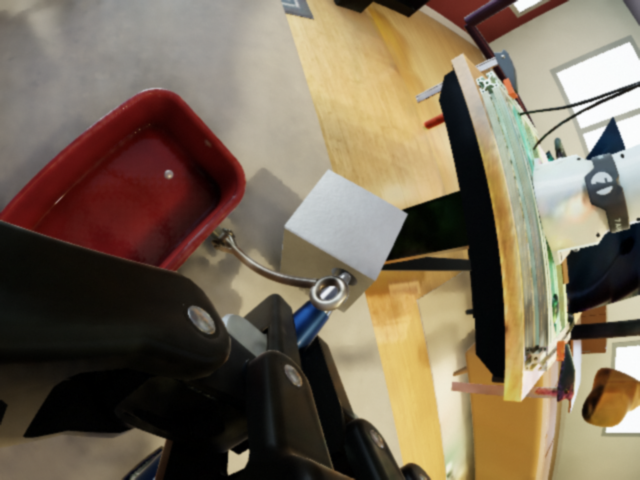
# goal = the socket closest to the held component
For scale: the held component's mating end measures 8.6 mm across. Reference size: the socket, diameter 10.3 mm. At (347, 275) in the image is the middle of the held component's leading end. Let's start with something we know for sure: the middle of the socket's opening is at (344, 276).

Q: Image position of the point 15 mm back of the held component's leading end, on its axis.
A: (318, 309)
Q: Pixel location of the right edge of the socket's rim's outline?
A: (357, 284)
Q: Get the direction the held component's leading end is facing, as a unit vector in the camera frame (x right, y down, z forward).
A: [0.63, -0.67, 0.39]
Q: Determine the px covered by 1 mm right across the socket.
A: 2.8
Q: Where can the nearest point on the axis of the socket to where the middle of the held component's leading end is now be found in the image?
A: (341, 282)
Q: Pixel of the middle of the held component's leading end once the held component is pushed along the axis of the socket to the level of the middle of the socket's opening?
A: (351, 269)
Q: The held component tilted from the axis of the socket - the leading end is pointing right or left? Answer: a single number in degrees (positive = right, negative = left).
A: 10
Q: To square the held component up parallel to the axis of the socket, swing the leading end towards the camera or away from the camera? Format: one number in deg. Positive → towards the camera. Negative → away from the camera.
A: -3
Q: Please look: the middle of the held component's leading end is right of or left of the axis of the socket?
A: right
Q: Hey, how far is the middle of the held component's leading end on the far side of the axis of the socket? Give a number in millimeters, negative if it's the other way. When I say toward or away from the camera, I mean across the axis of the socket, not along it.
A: -8
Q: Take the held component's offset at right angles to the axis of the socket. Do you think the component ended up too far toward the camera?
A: Yes
